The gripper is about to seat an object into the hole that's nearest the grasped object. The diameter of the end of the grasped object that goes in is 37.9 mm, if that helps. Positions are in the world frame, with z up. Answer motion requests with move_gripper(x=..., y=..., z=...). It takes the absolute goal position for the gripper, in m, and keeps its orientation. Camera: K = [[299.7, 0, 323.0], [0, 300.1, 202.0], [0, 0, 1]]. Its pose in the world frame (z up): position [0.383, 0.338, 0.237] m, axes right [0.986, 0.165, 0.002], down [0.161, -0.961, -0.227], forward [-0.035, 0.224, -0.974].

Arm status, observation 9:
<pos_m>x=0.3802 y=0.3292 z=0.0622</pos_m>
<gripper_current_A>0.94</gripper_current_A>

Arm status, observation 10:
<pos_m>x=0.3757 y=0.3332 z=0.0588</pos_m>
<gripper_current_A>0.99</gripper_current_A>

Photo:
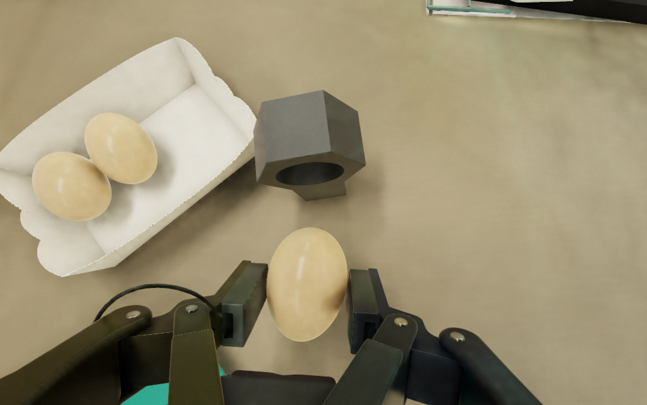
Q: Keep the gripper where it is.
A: move_gripper(x=0.3757, y=0.3332, z=0.0588)
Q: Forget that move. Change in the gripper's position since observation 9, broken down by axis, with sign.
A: x=-0.0045 y=0.0040 z=-0.0034
